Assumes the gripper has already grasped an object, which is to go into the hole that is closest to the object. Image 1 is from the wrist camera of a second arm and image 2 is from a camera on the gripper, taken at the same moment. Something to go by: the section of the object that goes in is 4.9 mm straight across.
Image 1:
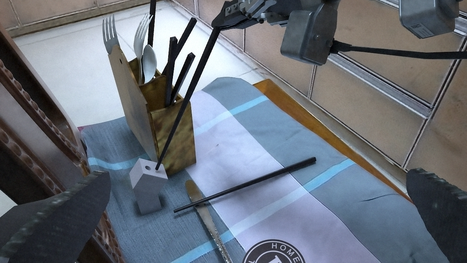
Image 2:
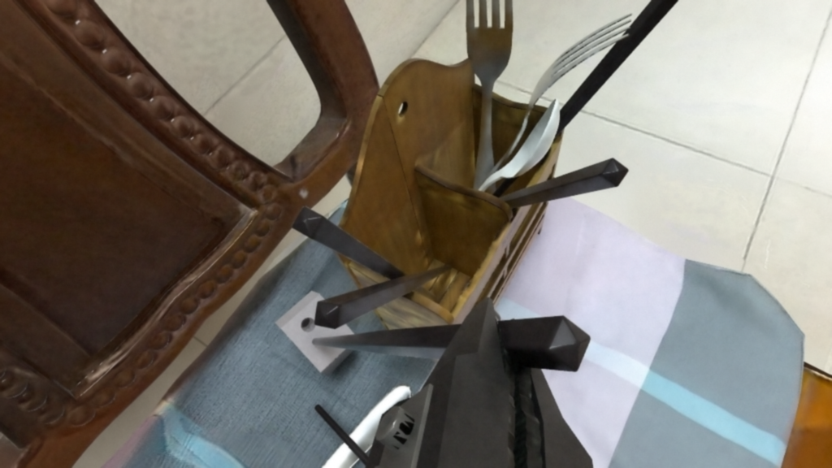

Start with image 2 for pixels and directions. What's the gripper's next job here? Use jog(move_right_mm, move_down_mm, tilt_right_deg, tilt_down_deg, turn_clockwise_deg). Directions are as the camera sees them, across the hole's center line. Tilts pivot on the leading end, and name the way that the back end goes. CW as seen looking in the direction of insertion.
jog(-3.8, -10.2, 1, 9, 0)
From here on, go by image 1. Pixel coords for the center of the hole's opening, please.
[148, 168]
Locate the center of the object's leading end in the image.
[156, 169]
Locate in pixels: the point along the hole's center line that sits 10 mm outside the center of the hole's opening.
[151, 162]
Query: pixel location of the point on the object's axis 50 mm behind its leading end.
[169, 139]
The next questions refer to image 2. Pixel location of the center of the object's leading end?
[315, 341]
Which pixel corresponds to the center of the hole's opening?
[308, 324]
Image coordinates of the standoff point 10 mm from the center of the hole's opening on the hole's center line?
[311, 327]
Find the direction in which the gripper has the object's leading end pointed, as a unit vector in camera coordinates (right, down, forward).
[-0.37, 0.21, 0.91]
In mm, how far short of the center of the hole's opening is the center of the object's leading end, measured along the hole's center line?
4 mm
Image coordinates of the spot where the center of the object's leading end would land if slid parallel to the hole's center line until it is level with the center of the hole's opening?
[314, 340]
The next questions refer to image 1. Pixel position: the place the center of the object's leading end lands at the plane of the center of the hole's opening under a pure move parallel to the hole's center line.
[155, 171]
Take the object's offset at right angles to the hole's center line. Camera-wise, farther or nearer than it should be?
Farther
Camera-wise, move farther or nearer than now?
Nearer
